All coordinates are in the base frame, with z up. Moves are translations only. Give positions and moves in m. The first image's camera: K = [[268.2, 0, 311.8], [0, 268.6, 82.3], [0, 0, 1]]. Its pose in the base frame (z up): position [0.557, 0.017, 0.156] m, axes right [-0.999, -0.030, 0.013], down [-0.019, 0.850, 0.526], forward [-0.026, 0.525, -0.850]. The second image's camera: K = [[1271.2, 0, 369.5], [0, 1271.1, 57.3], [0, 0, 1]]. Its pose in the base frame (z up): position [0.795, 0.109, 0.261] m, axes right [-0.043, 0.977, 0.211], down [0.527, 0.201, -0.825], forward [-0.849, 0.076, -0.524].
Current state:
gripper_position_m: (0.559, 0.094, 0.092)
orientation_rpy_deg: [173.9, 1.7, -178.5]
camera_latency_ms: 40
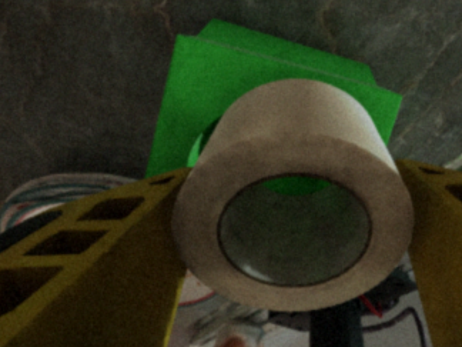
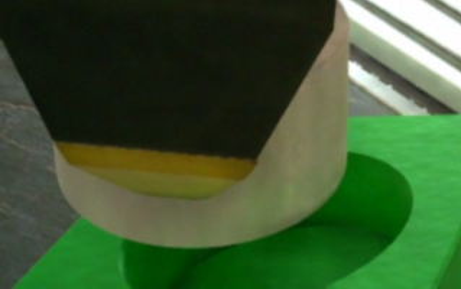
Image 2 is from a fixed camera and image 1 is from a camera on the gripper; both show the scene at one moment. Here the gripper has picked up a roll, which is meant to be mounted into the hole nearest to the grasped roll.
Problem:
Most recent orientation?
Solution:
[173.9, 1.7, -178.5]
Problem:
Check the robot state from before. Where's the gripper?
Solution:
(0.559, 0.094, 0.092)
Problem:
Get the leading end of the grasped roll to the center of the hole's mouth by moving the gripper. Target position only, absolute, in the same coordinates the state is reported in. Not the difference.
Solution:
(0.573, 0.111, 0.088)
